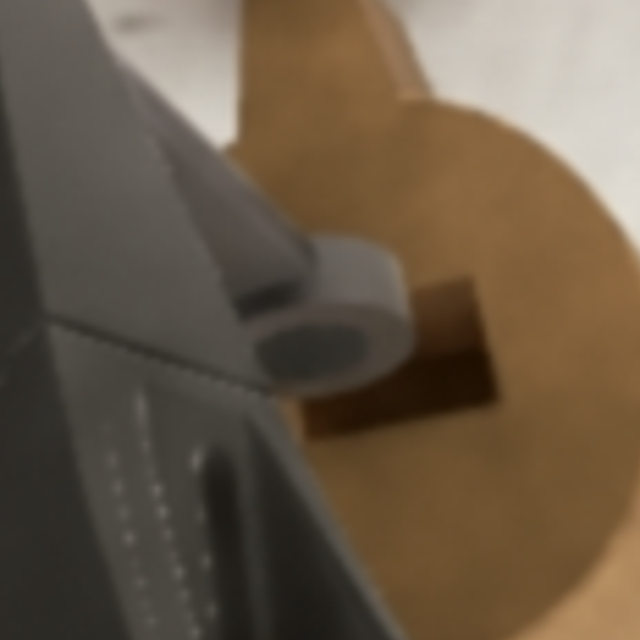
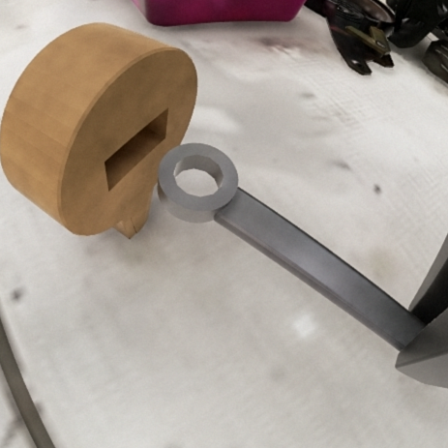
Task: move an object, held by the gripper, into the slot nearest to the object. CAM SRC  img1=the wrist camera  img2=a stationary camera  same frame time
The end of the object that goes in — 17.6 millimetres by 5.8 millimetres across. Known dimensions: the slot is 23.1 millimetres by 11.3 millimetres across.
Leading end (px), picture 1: [342, 356]
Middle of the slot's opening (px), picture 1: [360, 365]
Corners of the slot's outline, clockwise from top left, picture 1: [230, 331], [472, 275], [500, 402], [248, 455]
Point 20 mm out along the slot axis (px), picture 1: [275, 290]
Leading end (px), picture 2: [164, 162]
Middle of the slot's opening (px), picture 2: [138, 148]
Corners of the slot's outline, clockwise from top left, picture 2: [104, 161], [168, 107], [165, 138], [108, 191]
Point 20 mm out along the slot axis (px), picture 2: [207, 189]
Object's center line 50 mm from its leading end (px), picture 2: [348, 283]
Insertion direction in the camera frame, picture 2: [-0.82, -0.56, 0.12]
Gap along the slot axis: 9 mm
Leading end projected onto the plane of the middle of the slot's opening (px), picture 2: [135, 144]
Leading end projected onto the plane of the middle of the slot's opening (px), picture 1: [377, 388]
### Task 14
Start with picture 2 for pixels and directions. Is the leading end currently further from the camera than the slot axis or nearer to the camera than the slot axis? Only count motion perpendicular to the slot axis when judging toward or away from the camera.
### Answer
Nearer
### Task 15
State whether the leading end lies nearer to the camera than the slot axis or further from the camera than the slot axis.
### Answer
Nearer
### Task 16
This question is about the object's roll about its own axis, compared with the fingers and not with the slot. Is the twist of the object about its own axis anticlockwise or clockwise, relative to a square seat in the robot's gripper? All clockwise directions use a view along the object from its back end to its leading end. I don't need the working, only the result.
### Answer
Anticlockwise
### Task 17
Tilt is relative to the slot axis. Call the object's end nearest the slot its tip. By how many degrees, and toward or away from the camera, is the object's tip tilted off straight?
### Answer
3 degrees, toward the camera.
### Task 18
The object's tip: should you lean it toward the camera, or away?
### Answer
away
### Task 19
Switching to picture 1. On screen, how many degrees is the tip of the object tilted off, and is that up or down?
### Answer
2°, down
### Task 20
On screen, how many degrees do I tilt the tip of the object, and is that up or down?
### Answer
2°, up
